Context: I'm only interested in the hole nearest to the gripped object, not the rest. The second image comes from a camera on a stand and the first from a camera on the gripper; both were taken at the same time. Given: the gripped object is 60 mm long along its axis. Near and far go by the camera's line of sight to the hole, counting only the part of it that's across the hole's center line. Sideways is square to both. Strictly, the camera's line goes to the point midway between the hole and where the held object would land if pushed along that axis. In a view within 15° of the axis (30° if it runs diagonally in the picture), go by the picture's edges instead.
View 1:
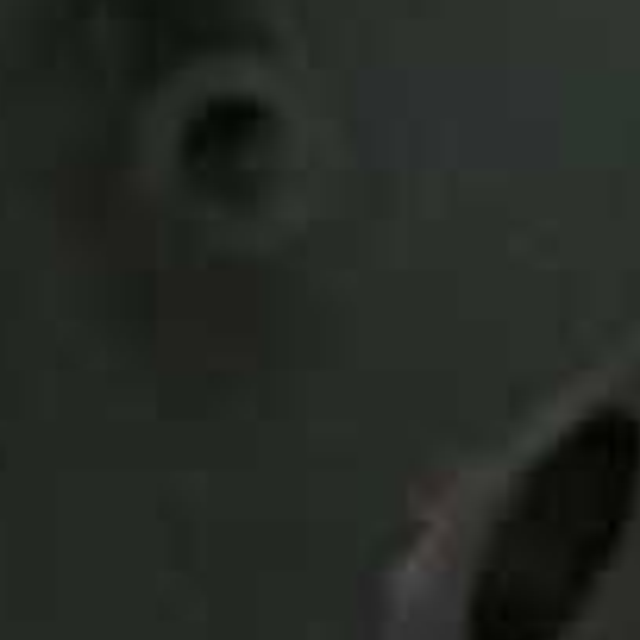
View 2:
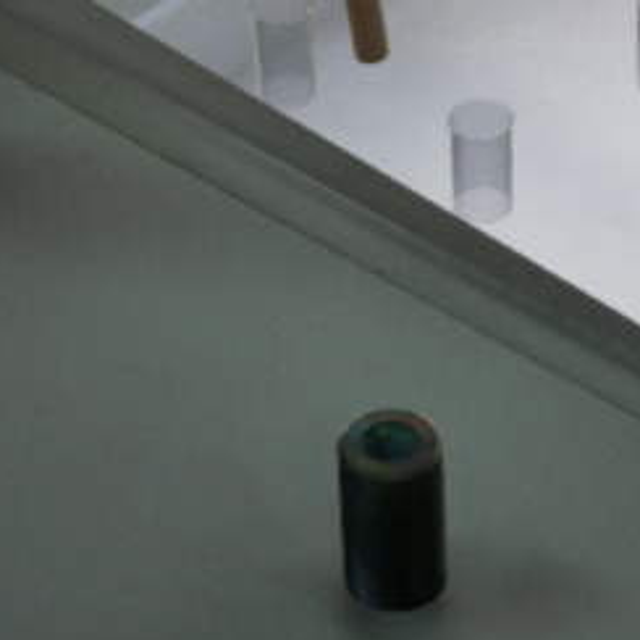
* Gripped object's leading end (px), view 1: [438, 481]
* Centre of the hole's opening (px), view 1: [235, 151]
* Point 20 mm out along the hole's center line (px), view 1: [317, 338]
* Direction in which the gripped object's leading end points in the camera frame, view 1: [-0.29, -0.16, 0.94]
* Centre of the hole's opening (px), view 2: [390, 441]
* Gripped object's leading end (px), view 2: [373, 56]
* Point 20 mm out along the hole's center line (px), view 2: [380, 233]
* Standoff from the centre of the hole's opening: 34.4 mm
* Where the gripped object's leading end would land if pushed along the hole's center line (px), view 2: [389, 426]
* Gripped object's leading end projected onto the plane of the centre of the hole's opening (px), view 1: [275, 136]
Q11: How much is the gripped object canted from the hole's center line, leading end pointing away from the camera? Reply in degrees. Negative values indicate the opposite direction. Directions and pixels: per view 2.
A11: -10
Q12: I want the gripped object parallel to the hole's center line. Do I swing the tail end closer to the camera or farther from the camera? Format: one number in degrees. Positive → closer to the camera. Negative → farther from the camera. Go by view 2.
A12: 10
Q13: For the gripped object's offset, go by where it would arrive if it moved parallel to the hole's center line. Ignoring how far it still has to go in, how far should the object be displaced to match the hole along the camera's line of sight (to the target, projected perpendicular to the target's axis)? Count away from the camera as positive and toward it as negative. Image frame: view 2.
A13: -1.7 mm
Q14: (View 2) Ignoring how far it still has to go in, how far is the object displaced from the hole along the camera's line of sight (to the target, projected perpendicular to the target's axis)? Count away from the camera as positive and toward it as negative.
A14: +1.7 mm
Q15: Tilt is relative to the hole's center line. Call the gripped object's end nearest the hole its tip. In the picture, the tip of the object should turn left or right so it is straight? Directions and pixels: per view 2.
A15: left
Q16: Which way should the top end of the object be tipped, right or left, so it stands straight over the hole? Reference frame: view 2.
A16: It should be tipped right.
